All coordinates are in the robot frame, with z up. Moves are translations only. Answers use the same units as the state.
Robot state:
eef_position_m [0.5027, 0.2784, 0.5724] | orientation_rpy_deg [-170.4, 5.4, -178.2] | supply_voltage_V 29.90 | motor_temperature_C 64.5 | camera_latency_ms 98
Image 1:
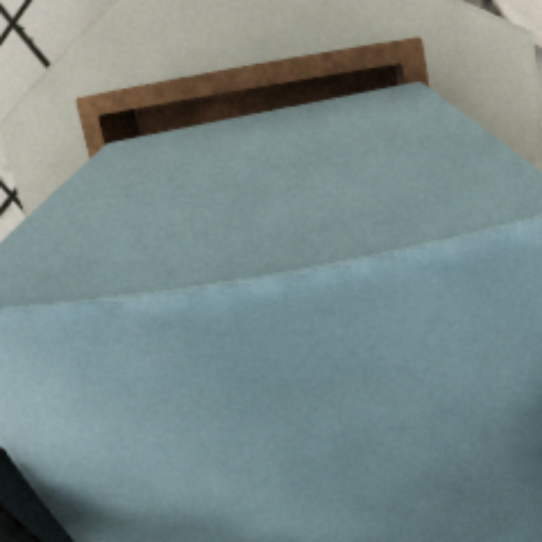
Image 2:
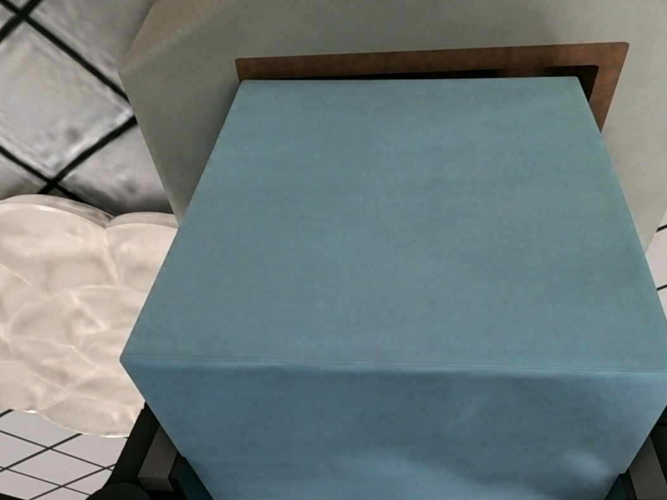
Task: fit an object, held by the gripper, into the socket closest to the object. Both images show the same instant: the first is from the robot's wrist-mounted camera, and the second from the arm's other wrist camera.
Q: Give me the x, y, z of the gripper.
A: [0.5027, 0.2784, 0.5724]

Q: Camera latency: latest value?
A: 98 ms

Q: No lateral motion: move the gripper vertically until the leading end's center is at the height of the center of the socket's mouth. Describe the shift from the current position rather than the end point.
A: [0.0000, 0.0000, -0.0057]
